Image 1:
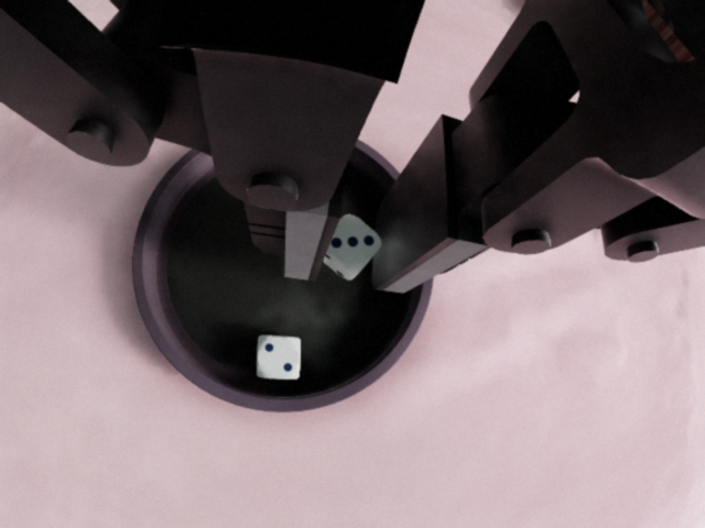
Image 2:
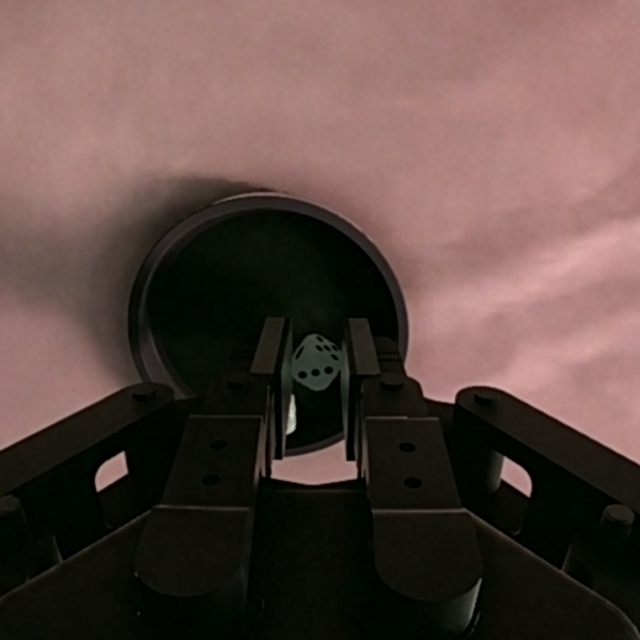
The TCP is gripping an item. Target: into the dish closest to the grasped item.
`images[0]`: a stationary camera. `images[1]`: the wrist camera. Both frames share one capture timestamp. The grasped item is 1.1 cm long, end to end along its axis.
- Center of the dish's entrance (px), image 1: (283, 246)
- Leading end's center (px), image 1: (344, 252)
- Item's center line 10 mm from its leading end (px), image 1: (352, 242)
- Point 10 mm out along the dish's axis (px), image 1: (284, 232)
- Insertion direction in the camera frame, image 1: [-0.20, 0.26, 0.94]
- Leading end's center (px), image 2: (316, 352)
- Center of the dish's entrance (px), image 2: (265, 339)
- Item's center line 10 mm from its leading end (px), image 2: (315, 371)
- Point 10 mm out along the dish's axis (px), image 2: (261, 353)
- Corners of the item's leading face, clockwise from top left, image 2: (311, 329), (343, 348), (322, 375), (290, 357)
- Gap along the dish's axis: 6.0 mm
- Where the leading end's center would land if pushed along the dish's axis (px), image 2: (317, 344)
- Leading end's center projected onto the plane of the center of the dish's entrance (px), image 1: (340, 259)
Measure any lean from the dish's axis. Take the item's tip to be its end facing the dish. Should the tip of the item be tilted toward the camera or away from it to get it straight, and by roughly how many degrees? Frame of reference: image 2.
Away from the camera, 5°
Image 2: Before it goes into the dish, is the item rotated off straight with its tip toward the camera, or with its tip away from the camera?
It's rotated with its tip toward the camera.
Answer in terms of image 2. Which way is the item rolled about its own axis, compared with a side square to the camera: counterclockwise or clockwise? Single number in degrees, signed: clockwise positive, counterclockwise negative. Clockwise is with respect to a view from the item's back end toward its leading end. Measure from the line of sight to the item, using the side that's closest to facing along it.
+31
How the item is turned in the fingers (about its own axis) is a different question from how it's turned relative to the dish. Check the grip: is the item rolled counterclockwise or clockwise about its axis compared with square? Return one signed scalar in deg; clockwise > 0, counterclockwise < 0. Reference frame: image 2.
+33
